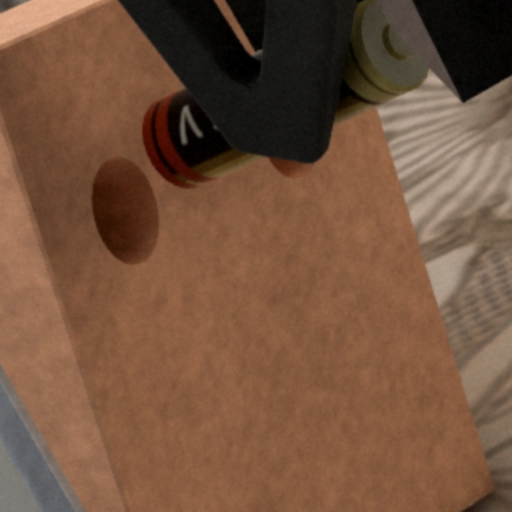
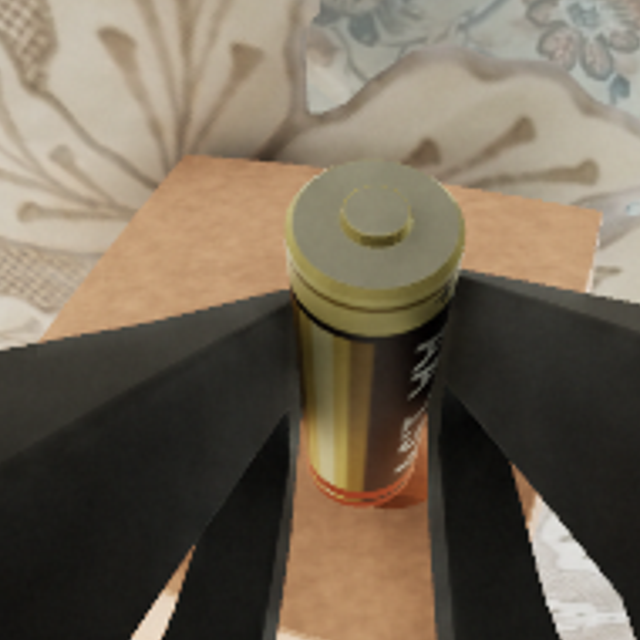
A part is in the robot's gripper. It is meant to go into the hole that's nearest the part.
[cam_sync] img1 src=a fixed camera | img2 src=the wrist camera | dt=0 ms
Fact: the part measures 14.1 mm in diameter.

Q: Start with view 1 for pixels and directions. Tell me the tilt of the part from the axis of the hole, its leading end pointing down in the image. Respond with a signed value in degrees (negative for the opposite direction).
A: 8

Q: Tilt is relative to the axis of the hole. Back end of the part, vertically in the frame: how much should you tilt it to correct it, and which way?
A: 8°, down

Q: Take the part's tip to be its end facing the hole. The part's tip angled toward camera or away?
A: away

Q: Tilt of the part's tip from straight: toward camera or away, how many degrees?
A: Away, 12°
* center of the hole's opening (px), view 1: (125, 210)
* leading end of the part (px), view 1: (176, 144)
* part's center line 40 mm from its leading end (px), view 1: (355, 60)
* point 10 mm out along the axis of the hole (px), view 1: (179, 198)
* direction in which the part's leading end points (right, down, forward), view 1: [-0.65, 0.26, 0.71]
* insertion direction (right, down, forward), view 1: [-0.82, 0.16, 0.56]
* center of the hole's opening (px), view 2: (393, 462)
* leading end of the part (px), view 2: (360, 458)
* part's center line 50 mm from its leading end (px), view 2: (377, 210)
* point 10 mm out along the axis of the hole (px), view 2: (389, 421)
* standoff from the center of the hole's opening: 11.4 mm
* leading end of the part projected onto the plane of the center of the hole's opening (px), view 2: (367, 503)
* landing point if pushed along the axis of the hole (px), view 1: (114, 158)

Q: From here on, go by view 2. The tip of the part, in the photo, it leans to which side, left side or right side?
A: left

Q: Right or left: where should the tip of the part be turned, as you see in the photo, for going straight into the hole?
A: right

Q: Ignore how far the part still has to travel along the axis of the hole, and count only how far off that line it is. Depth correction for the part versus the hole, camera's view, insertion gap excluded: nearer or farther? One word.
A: farther
